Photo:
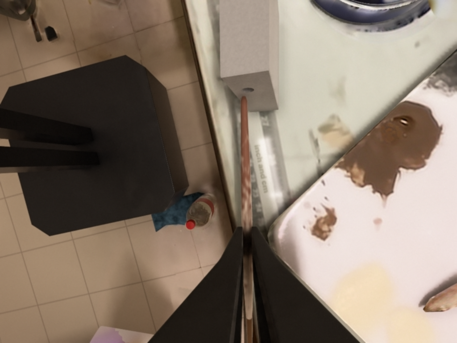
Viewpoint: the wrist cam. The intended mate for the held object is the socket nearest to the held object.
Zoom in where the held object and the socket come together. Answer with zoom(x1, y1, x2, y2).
zoom(190, 80, 290, 180)
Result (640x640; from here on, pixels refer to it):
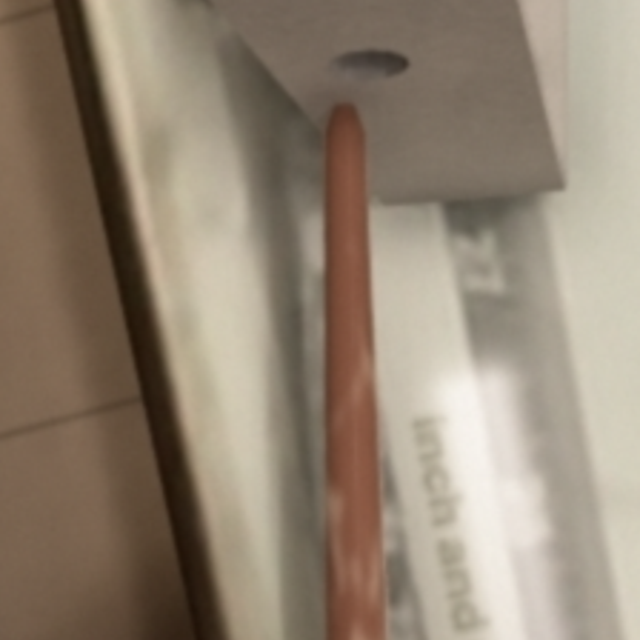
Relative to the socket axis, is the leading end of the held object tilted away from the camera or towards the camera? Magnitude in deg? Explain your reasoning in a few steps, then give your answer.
If it were straight, the held object would be seen about 72° from end-on
It's seen about 80° from end-on
Its tail end leans 80 - 72 = 8° away from the camera, so its leading end points towards the camera
So: 8° towards
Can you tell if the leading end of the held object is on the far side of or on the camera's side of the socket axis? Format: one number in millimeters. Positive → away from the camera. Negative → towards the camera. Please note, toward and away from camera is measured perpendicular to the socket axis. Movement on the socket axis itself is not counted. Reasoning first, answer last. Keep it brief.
Leading end at (344, 105), socket at (367, 66)
Gap along the axis ≈ 0.2 mm
Pushed straight in, it lands at (343, 102)
Its miss has a component of 35.7 px away from the camera
Scale that way ≈ 4.83 px/mm
Offset = 35.7 / 4.83 = 7.4 mm
So: 7.4
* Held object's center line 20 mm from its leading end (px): (350, 372)
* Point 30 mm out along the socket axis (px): (369, 495)
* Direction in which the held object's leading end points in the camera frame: [-0.04, -0.98, -0.19]
